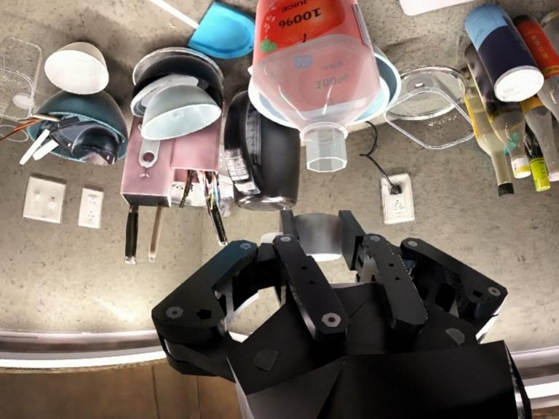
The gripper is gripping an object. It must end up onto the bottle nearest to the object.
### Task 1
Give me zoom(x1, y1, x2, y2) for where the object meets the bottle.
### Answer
zoom(240, 150, 380, 290)
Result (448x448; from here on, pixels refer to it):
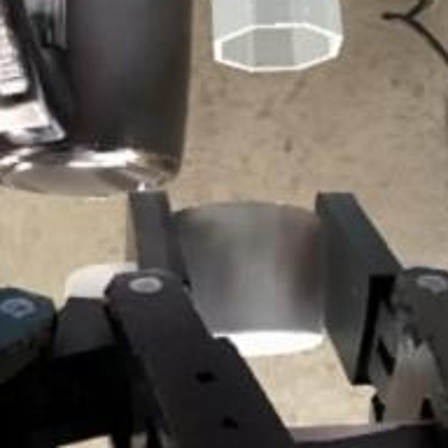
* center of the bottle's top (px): (276, 49)
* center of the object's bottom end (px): (236, 224)
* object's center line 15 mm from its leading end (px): (239, 300)
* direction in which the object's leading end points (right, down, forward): [0.00, -0.95, 0.31]
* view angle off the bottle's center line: 68°
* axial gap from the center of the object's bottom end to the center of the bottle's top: 34.8 mm
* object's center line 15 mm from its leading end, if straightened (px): (238, 301)
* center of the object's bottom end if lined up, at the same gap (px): (286, 220)
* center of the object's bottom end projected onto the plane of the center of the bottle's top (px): (230, 56)
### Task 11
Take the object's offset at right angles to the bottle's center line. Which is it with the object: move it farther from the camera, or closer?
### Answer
Move it closer to the camera, 2.5 mm.
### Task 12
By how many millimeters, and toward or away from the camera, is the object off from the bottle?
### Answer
2.5 mm away from the camera.
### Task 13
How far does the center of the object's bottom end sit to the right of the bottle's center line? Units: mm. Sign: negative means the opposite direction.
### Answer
-9.5
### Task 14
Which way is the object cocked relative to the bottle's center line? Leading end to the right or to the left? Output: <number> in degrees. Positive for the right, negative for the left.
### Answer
-1
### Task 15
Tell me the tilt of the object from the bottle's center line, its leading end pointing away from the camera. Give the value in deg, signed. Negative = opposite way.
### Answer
5
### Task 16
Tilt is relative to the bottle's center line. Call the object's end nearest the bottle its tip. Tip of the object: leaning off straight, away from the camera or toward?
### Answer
Away
